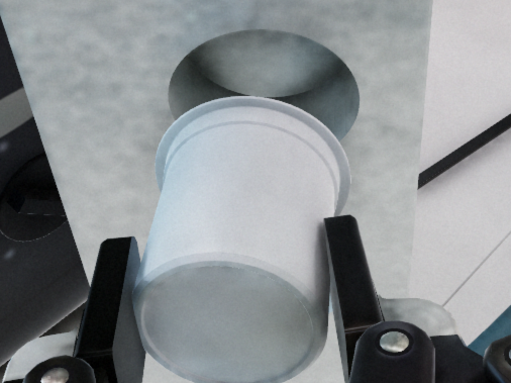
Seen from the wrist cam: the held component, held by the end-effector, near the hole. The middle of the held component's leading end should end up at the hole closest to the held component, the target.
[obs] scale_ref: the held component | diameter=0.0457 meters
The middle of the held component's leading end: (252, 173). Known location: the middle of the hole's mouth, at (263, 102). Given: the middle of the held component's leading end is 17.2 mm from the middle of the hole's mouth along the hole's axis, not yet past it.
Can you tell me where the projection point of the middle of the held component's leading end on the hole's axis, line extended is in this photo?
(260, 155)
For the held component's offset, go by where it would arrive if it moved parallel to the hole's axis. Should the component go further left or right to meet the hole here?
right
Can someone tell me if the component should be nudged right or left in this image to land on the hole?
It should be nudged right.
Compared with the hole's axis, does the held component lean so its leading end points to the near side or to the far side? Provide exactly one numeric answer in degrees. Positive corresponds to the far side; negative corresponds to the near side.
9.3
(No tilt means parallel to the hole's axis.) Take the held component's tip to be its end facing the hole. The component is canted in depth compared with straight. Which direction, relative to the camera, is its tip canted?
Away from the camera
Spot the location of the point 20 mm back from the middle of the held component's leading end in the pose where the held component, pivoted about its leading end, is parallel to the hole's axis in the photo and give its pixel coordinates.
(248, 244)
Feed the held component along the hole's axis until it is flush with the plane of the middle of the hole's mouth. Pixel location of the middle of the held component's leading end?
(256, 120)
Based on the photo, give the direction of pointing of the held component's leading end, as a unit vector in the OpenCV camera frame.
[0.10, -0.53, 0.84]
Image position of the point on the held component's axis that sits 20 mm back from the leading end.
(242, 233)
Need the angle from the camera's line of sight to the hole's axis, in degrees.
44.9
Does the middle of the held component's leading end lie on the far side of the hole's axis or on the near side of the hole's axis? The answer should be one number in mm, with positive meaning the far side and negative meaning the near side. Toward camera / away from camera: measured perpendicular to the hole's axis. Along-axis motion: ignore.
6.5
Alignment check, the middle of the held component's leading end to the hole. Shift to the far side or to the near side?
near side
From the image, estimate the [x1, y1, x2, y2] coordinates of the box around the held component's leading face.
[156, 92, 351, 245]
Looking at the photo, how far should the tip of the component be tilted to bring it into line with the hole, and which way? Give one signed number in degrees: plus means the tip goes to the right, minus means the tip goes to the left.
-3.8°
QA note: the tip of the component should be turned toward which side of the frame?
Left
